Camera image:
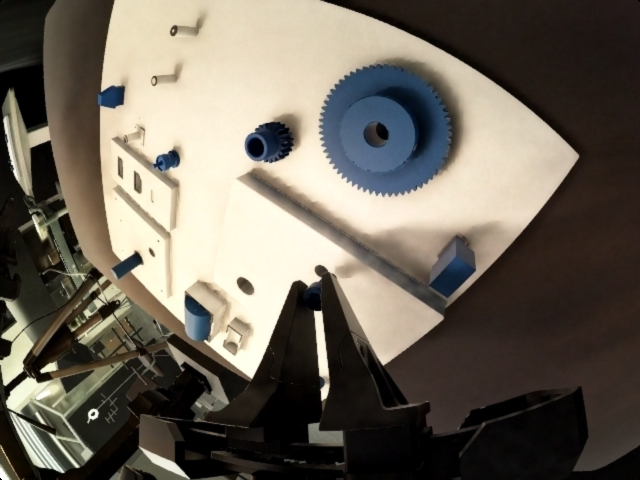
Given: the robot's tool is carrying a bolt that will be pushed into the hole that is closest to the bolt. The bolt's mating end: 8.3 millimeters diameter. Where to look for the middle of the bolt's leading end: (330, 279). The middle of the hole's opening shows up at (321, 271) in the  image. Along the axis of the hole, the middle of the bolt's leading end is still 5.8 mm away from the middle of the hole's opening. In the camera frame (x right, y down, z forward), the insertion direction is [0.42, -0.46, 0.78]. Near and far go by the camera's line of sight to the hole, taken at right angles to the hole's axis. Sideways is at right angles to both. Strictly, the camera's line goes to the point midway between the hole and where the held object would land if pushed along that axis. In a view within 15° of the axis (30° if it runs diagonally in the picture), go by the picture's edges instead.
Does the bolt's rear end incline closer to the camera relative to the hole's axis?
Yes

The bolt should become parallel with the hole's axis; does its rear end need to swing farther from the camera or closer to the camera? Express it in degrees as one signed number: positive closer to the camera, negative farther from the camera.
-18

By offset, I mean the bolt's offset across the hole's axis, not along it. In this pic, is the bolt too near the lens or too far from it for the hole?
Too near

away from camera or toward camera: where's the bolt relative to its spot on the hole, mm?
toward camera, 5 mm

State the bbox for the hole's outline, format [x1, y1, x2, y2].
[314, 265, 328, 277]

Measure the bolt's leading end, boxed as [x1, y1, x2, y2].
[323, 272, 337, 286]

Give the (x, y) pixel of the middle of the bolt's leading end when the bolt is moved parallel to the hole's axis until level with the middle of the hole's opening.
(334, 273)

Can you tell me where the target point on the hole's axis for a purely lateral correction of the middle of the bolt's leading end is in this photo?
(317, 277)

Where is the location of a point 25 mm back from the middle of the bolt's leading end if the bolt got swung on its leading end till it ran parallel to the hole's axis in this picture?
(310, 307)
